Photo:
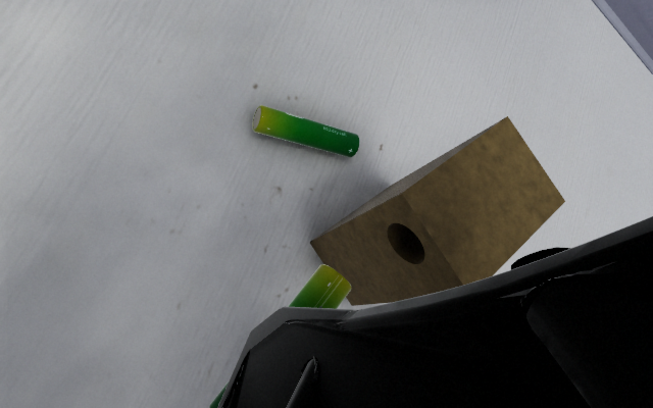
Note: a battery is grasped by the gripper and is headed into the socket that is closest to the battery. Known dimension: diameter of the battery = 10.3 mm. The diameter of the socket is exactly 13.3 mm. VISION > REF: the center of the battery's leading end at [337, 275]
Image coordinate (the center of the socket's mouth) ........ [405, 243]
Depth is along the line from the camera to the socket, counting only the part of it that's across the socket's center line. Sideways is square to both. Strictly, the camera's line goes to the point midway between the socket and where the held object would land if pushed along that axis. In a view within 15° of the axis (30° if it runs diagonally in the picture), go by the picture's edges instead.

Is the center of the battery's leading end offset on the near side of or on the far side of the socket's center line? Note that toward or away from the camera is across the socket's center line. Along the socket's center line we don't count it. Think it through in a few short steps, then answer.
Leading end at [337, 275], socket at [405, 243]
Gap along the axis ≈ 19.9 mm
Pushed straight in, it lands at [388, 235]
Its miss has a component of 8.2 px to the far side
Scale that way ≈ 1.89 px/mm
Offset = 8.2 / 1.89 = 4.3 mm
Final answer: far side

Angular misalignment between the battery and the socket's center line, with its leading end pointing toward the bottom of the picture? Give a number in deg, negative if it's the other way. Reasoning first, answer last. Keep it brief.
Leading end at [337, 275]
10 mm back along its center line: [313, 305]
If it were straight, that would be at [308, 297]
The difference has a component of 9.6 px toward the bottom of the picture
At about 3.97 px/mm, that's 9.6 / 3.97 = 2.4 mm
Its rear end leans asin(2.4 / 10) = 14° that way, so its leading end points toward the top of the picture
Final answer: -14

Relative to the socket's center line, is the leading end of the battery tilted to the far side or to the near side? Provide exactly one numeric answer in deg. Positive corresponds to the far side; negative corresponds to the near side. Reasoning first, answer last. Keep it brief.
Leading end at [337, 275]
10 mm back along its center line: [313, 305]
If it were straight, that would be at [308, 297]
The difference has a component of 2.3 px to the far side
At about 1.18 px/mm, that's 2.3 / 1.18 = 1.9 mm
Its rear end leans asin(1.9 / 10) = 11° that way, so its leading end points to the near side
Final answer: -11
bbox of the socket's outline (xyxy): [387, 223, 424, 264]
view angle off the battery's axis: 79 degrees
